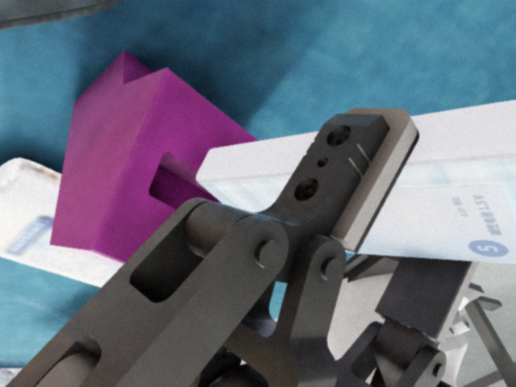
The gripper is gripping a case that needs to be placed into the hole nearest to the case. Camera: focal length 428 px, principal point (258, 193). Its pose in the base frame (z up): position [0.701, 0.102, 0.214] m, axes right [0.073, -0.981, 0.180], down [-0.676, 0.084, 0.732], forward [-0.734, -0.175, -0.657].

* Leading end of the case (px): (242, 201)
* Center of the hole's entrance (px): (207, 201)
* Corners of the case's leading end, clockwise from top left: (208, 147), (283, 219), (271, 248), (191, 179)
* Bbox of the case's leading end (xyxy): [191, 147, 283, 248]
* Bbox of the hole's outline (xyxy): [147, 149, 255, 245]
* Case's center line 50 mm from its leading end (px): (346, 199)
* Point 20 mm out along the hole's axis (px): (238, 200)
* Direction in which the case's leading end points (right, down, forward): [-0.73, 0.03, 0.68]
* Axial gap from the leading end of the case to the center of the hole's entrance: 18 mm
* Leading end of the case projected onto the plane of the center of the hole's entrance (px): (213, 202)
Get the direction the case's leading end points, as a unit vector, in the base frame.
[-0.57, 0.60, -0.56]
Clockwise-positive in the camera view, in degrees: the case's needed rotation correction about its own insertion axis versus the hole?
-8.6°
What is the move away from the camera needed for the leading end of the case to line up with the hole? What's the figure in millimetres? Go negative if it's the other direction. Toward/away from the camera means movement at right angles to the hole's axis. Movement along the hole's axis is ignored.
-4
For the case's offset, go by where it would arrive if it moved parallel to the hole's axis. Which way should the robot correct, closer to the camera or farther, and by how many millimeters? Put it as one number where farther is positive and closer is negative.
-4 mm
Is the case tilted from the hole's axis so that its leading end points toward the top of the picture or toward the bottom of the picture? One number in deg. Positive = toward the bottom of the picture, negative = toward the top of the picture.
-0.1
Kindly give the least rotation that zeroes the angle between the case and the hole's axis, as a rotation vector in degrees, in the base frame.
[0, 0, 1]
